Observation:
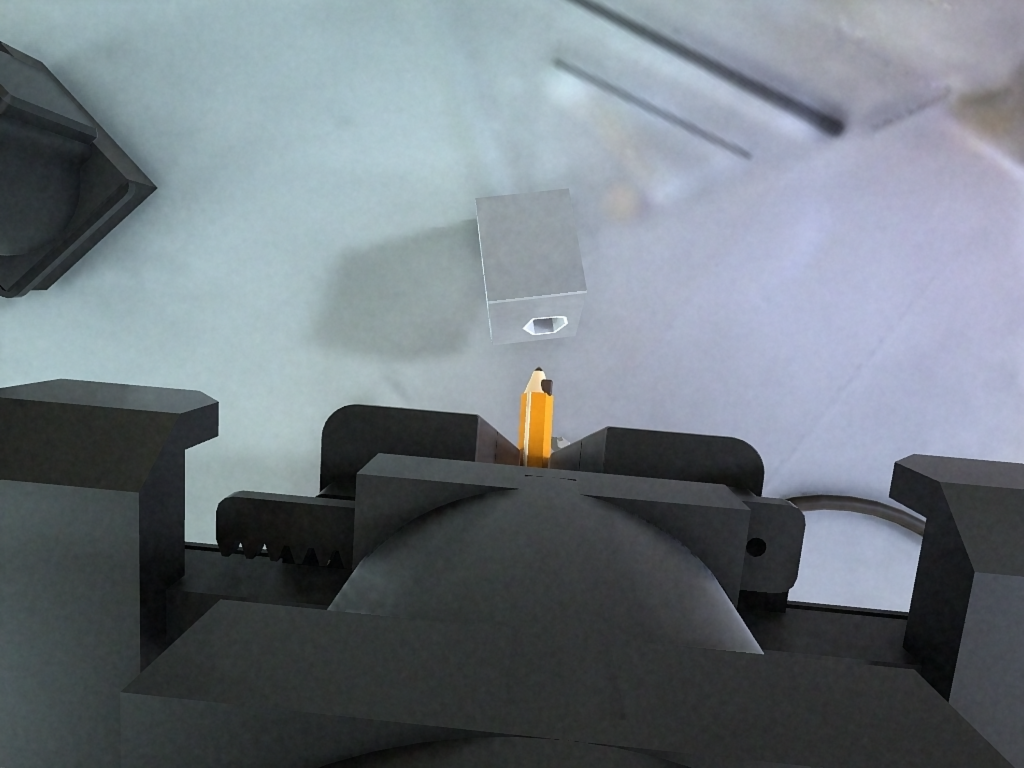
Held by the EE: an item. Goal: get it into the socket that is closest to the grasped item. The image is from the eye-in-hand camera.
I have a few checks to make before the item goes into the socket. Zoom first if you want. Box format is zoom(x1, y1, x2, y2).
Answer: zoom(440, 270, 650, 480)
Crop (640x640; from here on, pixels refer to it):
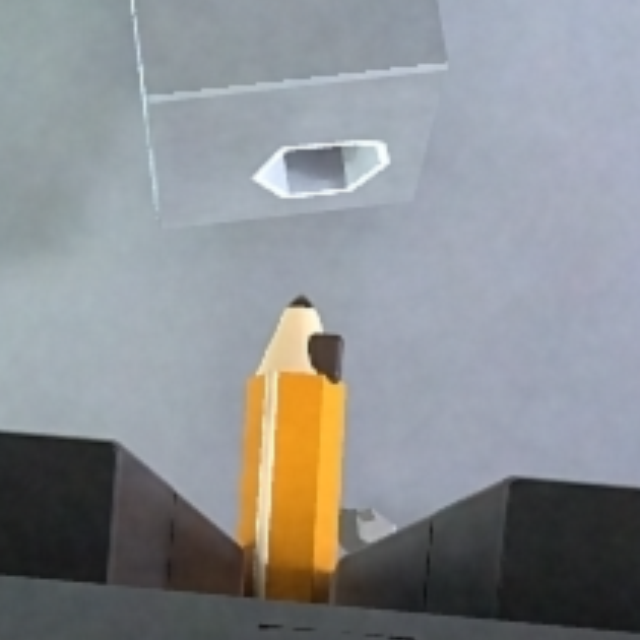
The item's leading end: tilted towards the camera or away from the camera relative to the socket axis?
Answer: towards
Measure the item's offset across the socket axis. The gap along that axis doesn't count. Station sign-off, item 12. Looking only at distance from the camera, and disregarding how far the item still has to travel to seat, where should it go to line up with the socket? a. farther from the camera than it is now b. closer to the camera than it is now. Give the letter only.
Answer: a
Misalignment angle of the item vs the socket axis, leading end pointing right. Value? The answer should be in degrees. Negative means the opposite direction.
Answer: 11.1
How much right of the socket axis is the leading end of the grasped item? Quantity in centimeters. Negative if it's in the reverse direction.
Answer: -0.4
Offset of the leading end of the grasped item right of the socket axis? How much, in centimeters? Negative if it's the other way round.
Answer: -0.4
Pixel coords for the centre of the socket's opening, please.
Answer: (321, 168)
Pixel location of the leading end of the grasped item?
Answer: (302, 287)
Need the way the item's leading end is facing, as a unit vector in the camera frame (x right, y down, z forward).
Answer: [0.07, -0.97, 0.22]
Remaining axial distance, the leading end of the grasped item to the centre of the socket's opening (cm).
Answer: 1.5 cm
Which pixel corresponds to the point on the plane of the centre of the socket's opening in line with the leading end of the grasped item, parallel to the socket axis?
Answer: (283, 156)
